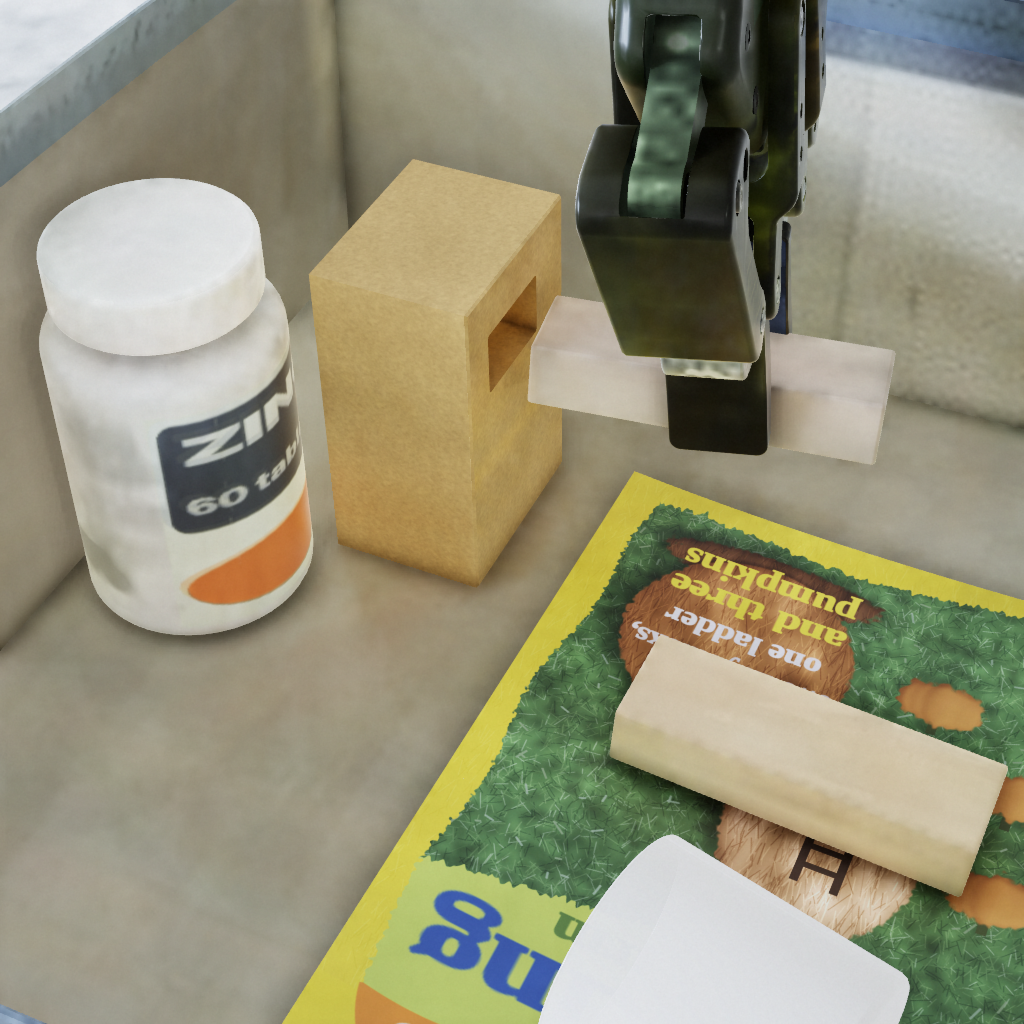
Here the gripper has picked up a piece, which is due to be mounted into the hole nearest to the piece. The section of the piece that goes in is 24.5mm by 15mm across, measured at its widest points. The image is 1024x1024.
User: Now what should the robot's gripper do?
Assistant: Tilt the piece's back end 5 degrees toward the bottom of the picture and 10 degrees nearer to the camera, pivoting on its leading end. Turn it 8 degrees anticlockwise, as seen from its back end. Shift the piece 1.4 mm toward the top of the picture and 1.2 mm nearer to the camera. Then slide it straight in.
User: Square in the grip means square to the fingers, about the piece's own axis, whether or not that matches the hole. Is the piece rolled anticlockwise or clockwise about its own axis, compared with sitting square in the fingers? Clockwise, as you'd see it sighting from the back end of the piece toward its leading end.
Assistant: clockwise
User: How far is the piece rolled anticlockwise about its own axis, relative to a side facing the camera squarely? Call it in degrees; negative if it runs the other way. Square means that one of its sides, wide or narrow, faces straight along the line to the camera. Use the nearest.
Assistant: 31
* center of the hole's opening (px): (513, 333)
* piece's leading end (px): (541, 347)
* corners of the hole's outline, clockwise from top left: (536, 274), (536, 330), (489, 393), (487, 337)
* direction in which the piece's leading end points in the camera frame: [-0.97, -0.18, 0.17]
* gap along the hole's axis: 6.9 mm
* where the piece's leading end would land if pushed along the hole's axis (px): (513, 340)
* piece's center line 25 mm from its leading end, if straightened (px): (645, 375)
